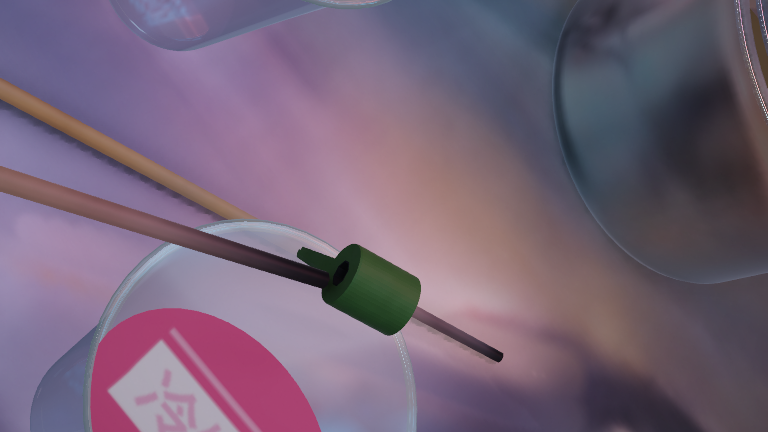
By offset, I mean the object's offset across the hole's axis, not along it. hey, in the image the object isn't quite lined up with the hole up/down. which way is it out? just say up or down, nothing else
down
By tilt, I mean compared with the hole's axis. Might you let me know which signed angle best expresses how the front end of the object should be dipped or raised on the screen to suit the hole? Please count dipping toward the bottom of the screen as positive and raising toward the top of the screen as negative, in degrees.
+9°
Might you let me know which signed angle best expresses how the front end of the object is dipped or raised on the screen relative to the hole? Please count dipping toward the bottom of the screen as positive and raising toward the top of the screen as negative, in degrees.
-9°
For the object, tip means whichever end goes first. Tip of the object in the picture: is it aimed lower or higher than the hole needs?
higher
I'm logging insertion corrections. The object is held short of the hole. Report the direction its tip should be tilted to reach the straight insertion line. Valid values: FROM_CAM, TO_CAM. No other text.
TO_CAM
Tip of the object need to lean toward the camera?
Yes
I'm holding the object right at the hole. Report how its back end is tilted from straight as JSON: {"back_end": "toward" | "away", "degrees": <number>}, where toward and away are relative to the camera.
{"back_end": "toward", "degrees": 12}
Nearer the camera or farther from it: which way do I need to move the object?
Nearer the camera.
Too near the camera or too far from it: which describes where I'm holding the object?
Too far from it.
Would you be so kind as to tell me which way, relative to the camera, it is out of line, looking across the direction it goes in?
Away from the camera
